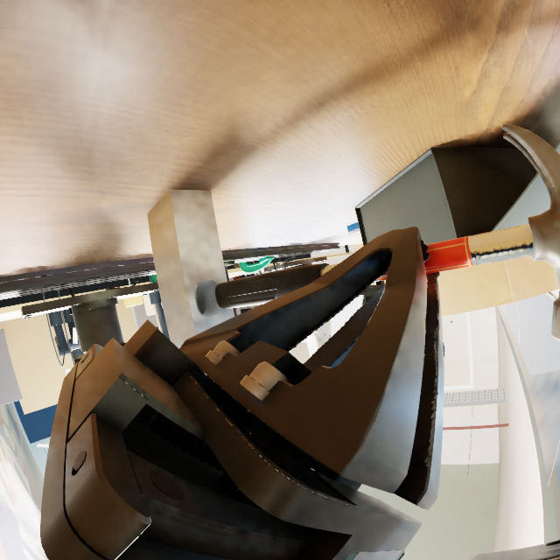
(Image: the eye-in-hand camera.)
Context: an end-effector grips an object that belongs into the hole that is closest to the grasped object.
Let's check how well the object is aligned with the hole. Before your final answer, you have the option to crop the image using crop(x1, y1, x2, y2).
crop(180, 260, 290, 370)
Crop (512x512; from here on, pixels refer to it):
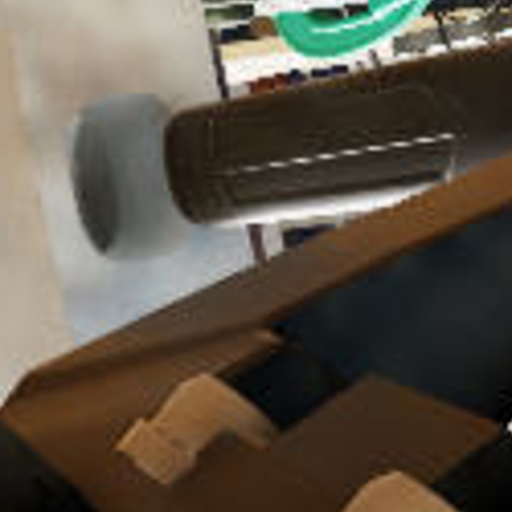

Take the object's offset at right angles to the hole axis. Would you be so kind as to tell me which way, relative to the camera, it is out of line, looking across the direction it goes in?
Away from the camera

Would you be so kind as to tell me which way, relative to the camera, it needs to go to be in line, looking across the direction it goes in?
Toward the camera

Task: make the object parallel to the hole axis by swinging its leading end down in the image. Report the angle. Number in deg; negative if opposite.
0
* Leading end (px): (192, 168)
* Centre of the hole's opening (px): (133, 177)
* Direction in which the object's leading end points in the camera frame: [-0.69, 0.14, 0.71]
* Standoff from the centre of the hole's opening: 0.1 mm
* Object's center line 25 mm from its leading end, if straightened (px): (301, 149)
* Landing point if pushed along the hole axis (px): (192, 168)
